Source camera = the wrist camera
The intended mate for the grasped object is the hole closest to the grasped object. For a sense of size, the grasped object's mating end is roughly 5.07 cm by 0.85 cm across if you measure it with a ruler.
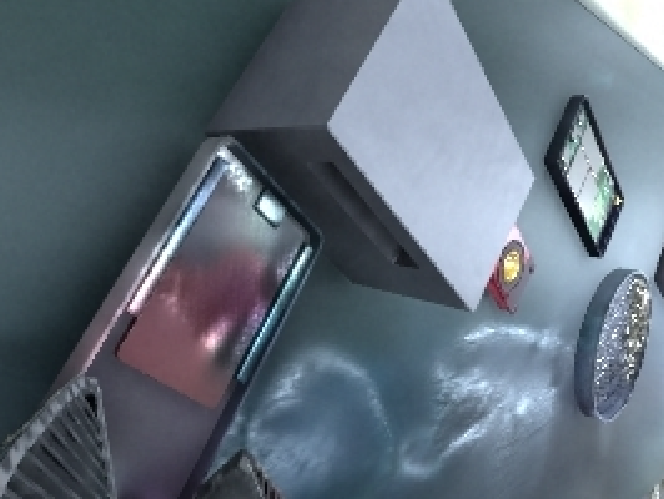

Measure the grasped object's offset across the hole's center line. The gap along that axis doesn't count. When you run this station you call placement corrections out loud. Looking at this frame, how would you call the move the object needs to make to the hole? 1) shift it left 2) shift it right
2
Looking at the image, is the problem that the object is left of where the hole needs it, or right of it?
It's left of it.
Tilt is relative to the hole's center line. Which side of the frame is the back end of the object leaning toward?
Right
